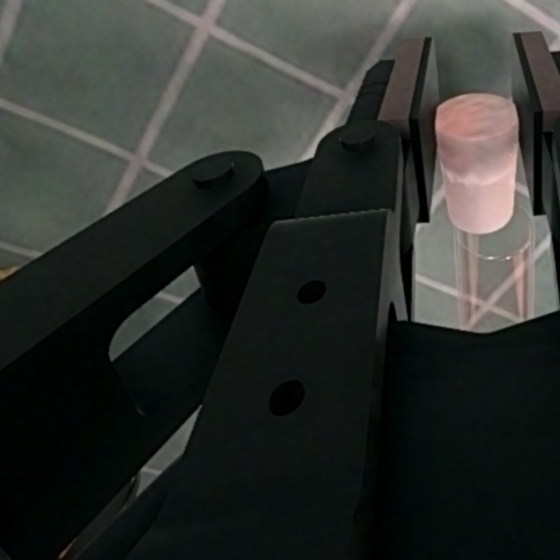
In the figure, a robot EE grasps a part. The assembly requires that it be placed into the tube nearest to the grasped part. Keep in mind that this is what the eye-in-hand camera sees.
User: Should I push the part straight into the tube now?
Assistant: No. Shift the part 3 mm to the right and 3 mm nearer to the camera. Then push it straight in.

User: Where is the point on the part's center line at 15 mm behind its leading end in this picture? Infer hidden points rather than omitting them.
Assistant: [478, 161]

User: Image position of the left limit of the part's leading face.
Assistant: [448, 212]

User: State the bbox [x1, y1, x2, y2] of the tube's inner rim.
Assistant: [456, 201, 531, 256]

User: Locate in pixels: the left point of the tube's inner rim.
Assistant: [456, 228]

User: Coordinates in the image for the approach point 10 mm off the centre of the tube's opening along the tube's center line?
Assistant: [493, 194]

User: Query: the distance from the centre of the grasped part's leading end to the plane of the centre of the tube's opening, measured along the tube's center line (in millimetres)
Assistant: 2

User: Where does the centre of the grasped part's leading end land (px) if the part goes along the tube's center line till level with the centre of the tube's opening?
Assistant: [481, 218]

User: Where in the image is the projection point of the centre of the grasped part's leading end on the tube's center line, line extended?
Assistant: [494, 219]

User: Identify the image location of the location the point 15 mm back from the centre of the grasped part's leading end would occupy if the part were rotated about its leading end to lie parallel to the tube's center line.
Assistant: [478, 161]
